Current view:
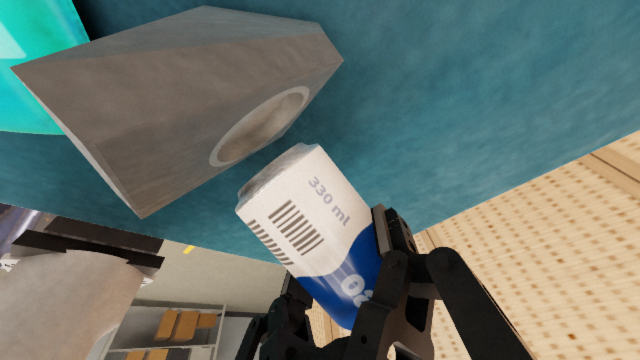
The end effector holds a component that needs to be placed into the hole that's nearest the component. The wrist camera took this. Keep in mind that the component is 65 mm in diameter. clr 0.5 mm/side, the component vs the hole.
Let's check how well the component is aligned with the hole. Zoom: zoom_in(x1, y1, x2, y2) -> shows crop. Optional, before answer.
zoom_in(70, 0, 430, 360)
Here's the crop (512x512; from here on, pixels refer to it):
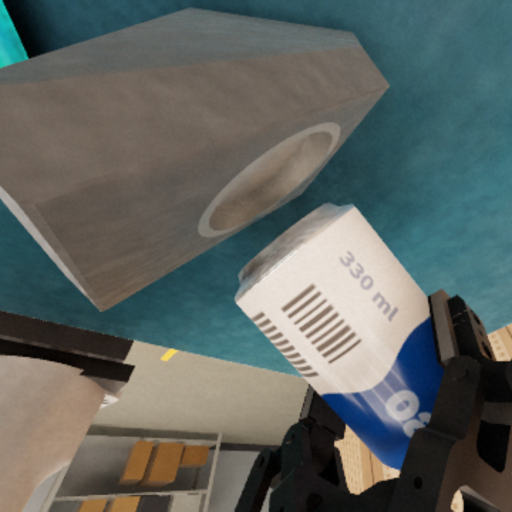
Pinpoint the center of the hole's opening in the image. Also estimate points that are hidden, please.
[275, 184]
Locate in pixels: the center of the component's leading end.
[285, 238]
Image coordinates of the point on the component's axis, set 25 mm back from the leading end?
[322, 281]
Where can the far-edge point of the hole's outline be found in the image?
[282, 197]
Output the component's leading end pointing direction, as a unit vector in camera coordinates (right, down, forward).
[-0.63, -0.77, -0.12]
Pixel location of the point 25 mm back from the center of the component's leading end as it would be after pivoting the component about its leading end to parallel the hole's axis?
[321, 281]
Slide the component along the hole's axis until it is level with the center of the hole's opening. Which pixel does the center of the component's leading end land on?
[252, 198]
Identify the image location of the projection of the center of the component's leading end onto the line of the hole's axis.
[306, 222]
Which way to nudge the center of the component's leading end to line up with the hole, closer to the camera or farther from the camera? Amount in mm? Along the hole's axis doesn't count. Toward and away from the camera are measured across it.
Can't tell exactly from this view: probably between 2 mm closer and 9 mm farther. A closer look or another angle would help.
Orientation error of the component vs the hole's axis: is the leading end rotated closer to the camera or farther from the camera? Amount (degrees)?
0.3 deg closer
